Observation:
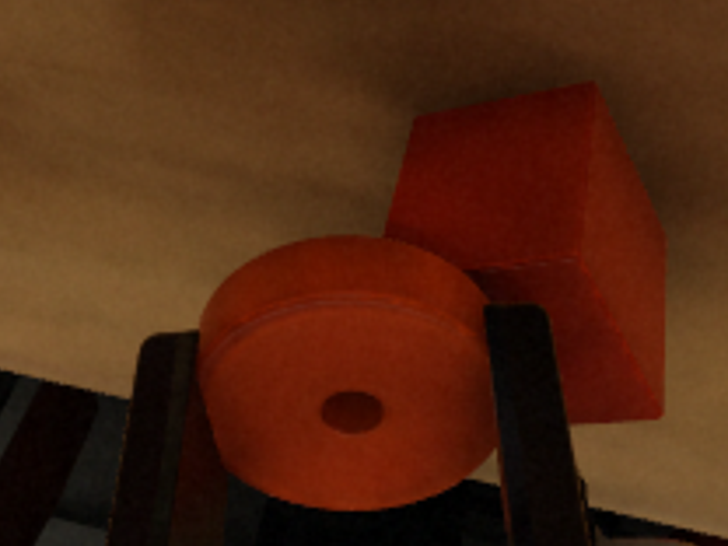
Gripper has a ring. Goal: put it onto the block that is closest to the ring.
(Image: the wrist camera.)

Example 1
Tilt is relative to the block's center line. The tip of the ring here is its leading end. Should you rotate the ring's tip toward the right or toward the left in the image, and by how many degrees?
Toward the right, 12°
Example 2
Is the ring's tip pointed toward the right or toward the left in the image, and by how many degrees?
Toward the left, 12°
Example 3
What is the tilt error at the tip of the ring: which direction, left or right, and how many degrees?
Left, 12°
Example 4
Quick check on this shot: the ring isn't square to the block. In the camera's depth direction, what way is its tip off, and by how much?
Away from the camera, 8°
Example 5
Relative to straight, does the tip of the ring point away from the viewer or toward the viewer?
away
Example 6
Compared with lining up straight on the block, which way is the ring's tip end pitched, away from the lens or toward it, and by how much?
Away from the lens, 8°
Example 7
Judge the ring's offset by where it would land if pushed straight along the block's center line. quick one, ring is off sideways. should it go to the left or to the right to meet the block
to the right
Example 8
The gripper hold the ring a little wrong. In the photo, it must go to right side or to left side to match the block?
Right side
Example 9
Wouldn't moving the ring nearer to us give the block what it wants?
No
